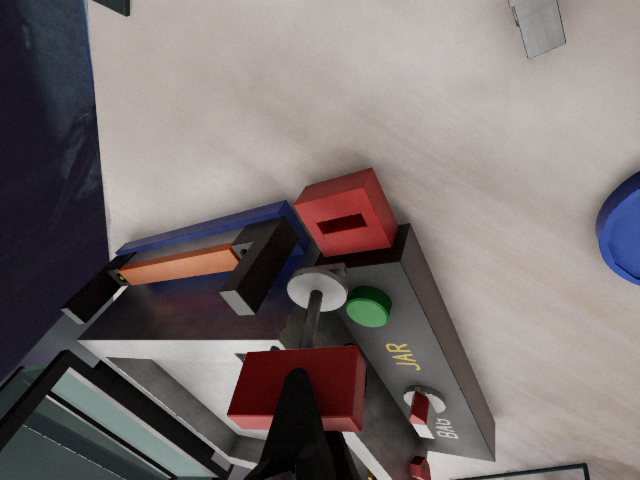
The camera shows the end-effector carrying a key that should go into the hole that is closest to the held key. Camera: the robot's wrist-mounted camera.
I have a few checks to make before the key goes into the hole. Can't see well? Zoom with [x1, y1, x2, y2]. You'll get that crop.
[190, 200, 460, 470]
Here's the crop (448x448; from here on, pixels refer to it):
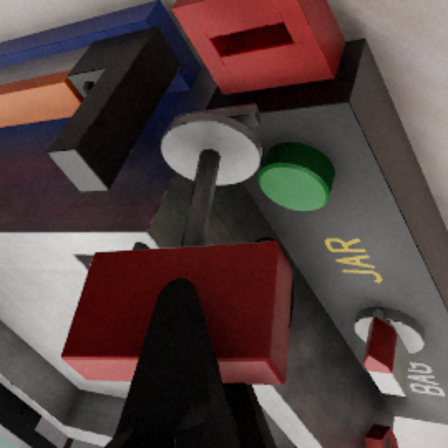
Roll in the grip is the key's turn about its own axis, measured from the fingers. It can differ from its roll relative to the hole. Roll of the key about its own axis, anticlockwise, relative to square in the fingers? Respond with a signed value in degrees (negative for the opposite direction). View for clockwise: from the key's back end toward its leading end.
-9
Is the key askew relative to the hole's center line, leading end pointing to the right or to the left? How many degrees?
11 degrees left
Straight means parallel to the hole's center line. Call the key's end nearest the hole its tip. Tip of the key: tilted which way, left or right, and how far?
11° to the left
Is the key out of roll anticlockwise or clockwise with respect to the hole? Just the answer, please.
Clockwise
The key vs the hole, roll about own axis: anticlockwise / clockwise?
Clockwise
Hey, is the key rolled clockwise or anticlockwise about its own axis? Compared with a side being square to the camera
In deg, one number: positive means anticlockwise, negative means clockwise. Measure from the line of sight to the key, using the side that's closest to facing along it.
27
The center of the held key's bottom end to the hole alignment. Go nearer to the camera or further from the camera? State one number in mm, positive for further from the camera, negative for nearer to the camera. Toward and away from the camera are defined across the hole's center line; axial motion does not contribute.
2.6
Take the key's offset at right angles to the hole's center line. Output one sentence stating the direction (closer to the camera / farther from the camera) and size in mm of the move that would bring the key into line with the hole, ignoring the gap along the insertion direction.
Move it 2.6 mm farther from the camera.
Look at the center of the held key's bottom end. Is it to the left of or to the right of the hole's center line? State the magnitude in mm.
0.6 mm right
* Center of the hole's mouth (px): (250, 40)
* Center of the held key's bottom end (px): (218, 112)
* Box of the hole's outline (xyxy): [209, 22, 293, 56]
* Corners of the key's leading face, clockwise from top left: (176, 112), (256, 100), (261, 111), (182, 122)
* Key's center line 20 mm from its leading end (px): (207, 171)
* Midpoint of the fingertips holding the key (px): (190, 289)
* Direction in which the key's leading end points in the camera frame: [0.15, -0.68, 0.72]
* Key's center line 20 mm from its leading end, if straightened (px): (192, 167)
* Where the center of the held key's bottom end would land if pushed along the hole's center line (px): (254, 35)
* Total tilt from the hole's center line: 11 degrees
